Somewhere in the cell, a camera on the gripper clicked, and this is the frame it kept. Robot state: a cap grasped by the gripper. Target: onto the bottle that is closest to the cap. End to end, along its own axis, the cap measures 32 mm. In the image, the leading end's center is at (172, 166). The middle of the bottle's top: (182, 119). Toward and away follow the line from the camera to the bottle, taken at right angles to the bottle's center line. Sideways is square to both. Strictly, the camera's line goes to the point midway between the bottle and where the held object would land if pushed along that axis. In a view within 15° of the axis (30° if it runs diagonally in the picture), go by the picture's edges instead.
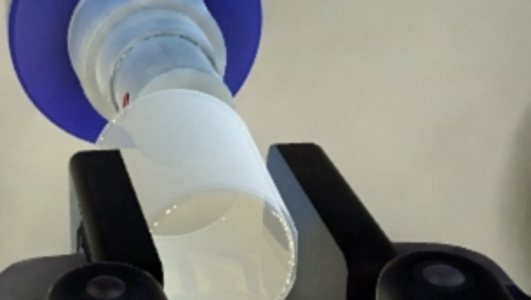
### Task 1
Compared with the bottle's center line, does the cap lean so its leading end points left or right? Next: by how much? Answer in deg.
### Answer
0.2 degrees left

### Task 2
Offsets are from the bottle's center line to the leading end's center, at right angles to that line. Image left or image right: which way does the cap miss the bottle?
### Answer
Image left

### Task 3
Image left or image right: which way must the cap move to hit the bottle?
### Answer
Image right

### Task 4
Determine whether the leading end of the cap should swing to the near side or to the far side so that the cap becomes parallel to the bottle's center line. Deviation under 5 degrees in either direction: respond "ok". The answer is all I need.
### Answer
ok
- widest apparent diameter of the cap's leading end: 166 px
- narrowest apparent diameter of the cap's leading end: 148 px
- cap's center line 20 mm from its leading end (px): (198, 225)
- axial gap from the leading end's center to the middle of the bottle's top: 16 mm
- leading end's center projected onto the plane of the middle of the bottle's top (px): (155, 128)
